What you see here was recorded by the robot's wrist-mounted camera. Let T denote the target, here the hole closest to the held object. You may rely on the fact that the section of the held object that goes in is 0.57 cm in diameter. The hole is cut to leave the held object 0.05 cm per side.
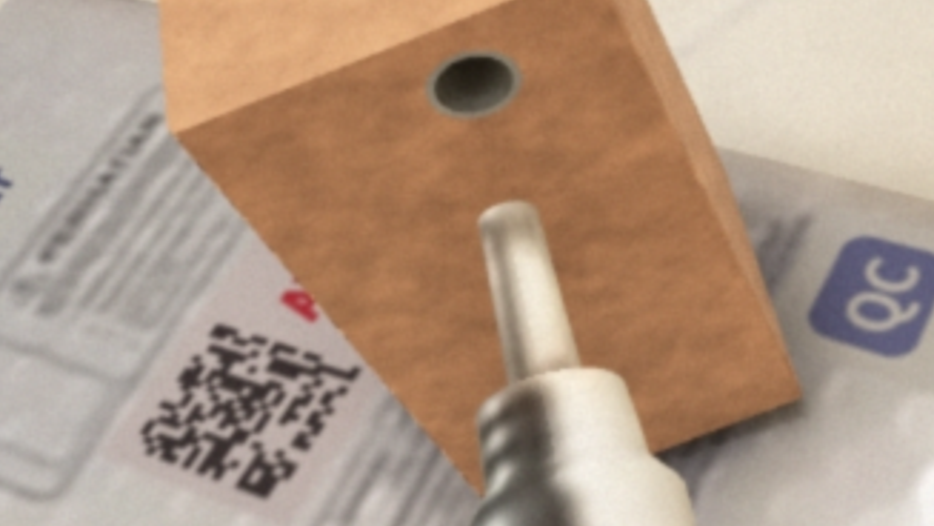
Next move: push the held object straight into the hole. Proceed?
No. Swing the held object's back end 11 degrees towards the camera, pivoting on its leading end. Shift the held object 4 mm towards the camera. Then guide it straight in.
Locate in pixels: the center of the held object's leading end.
(507, 217)
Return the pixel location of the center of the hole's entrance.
(473, 84)
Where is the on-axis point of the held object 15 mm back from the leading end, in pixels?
(545, 379)
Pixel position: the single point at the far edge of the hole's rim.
(480, 111)
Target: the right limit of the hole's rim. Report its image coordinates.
(513, 76)
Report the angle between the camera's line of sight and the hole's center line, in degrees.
46
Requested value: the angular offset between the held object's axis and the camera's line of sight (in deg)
61
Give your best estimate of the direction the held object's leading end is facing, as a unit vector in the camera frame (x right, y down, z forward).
[-0.25, -0.84, 0.49]
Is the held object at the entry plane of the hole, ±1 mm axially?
No
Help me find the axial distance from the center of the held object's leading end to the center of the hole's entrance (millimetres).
11
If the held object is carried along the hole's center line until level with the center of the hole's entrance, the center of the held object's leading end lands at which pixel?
(484, 118)
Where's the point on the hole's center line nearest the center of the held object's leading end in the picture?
(496, 184)
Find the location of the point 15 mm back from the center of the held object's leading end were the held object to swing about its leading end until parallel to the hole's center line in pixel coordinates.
(541, 362)
